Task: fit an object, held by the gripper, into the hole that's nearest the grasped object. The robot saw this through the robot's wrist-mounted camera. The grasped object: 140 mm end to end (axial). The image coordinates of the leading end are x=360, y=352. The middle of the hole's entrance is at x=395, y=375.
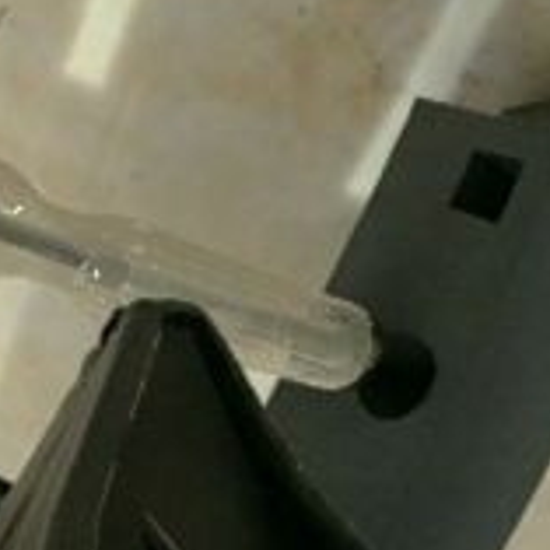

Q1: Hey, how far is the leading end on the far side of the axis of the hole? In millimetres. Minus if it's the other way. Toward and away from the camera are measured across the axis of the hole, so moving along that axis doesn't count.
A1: 4.2
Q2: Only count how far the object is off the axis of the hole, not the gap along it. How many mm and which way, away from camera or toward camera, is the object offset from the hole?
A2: 4.2 mm away from the camera.
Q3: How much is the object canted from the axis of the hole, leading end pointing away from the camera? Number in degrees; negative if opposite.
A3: 1.2
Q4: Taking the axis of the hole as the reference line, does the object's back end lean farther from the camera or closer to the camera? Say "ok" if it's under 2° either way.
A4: ok
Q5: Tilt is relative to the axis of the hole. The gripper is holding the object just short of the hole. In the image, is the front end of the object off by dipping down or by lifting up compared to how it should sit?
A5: up
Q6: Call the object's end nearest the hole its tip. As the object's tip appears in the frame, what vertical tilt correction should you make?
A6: Tip tilted down
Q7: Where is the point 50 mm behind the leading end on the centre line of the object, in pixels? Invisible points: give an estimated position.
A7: x=122, y=272
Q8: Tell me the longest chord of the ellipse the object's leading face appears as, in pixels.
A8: 76 px
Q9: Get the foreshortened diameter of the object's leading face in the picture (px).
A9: 59 px
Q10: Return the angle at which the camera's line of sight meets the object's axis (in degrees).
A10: 39.3°
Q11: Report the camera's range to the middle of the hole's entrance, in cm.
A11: 15.1 cm
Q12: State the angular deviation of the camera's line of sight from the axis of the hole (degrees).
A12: 37.9°
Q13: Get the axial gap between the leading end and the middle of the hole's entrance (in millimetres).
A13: 5.6 mm
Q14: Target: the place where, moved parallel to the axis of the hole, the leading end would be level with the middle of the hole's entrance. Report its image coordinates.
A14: x=380, y=359
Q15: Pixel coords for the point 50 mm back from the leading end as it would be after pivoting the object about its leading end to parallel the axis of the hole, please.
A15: x=122, y=260
